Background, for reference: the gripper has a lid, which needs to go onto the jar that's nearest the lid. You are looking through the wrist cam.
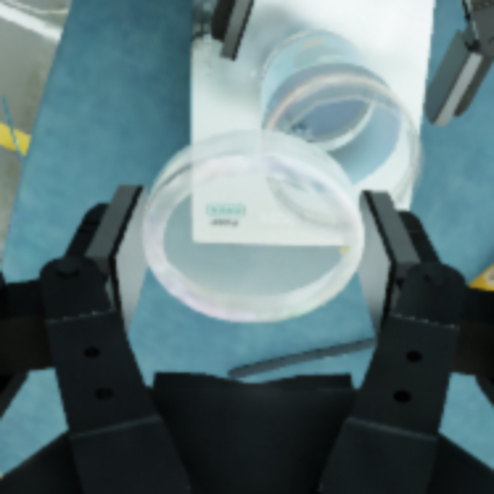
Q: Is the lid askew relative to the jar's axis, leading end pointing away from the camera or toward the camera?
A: toward
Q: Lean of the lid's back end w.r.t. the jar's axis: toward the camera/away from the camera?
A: away
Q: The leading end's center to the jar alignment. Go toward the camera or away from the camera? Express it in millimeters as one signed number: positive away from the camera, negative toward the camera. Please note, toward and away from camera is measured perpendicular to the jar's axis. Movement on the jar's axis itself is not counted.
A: 6
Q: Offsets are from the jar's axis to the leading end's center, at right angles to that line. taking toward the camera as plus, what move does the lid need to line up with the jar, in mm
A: -6 mm
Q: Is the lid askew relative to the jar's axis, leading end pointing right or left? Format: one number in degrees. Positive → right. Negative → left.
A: 3
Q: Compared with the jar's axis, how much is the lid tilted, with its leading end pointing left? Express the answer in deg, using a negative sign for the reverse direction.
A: -3
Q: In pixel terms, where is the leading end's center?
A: [252, 222]
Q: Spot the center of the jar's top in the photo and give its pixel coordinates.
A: [347, 169]
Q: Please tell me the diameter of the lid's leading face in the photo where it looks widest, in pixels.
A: 211 px
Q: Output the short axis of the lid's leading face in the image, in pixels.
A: 167 px
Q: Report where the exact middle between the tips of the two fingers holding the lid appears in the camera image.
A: [252, 225]
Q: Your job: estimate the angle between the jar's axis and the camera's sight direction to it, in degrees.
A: 24°
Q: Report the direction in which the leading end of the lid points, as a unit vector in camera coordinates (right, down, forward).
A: [-0.07, -0.49, 0.87]
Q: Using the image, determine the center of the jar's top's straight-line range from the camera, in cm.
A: 19.1 cm
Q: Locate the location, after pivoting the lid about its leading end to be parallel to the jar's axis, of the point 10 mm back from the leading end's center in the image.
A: [252, 241]
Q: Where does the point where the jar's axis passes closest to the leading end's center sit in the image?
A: [366, 223]
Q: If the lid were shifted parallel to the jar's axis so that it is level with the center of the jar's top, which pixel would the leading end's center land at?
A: [253, 167]
